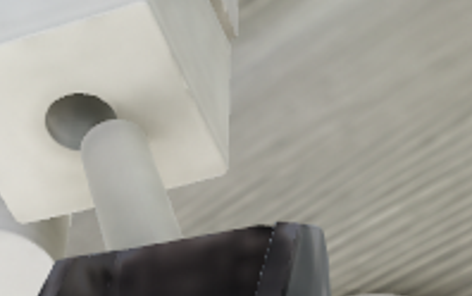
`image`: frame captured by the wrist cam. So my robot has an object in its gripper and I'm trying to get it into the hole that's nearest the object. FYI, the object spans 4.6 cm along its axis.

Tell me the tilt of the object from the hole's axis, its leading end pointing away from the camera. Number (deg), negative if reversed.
9
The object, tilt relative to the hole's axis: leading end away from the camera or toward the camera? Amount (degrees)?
9° away
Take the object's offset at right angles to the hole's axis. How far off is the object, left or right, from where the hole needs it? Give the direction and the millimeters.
4.4 mm right
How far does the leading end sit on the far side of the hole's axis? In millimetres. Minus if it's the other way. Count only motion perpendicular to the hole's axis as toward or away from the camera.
1.3
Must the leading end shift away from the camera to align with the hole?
No
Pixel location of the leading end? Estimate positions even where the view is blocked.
[113, 146]
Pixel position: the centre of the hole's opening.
[81, 123]
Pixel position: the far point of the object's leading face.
[110, 174]
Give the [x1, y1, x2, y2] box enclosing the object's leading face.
[79, 117, 146, 174]
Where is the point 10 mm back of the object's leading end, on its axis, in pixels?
[128, 193]
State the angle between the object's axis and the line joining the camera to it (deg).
36
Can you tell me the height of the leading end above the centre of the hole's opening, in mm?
2.1
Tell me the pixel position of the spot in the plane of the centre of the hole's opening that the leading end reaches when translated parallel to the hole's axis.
[114, 135]
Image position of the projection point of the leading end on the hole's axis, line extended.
[79, 134]
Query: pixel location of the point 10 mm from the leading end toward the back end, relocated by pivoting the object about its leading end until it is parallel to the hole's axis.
[106, 202]
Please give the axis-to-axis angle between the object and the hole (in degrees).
17
